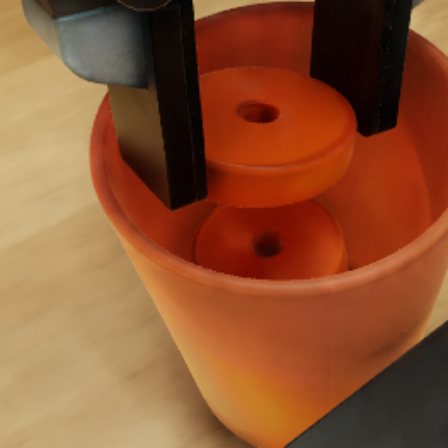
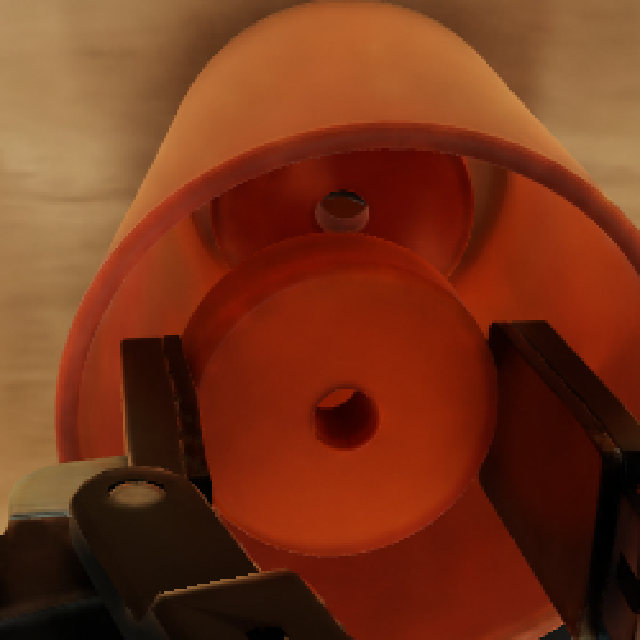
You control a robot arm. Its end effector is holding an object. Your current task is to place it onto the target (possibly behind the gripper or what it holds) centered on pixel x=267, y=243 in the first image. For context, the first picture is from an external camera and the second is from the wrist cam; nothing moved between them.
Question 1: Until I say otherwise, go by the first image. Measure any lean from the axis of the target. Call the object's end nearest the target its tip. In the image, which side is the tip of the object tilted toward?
Left

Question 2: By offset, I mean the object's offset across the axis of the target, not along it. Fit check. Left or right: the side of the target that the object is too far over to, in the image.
Left

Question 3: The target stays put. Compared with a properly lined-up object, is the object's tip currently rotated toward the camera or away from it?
The tip is rotated 12° toward the camera.

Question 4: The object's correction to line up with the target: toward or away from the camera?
Away

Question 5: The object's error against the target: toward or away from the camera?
Toward

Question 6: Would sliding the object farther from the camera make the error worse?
No
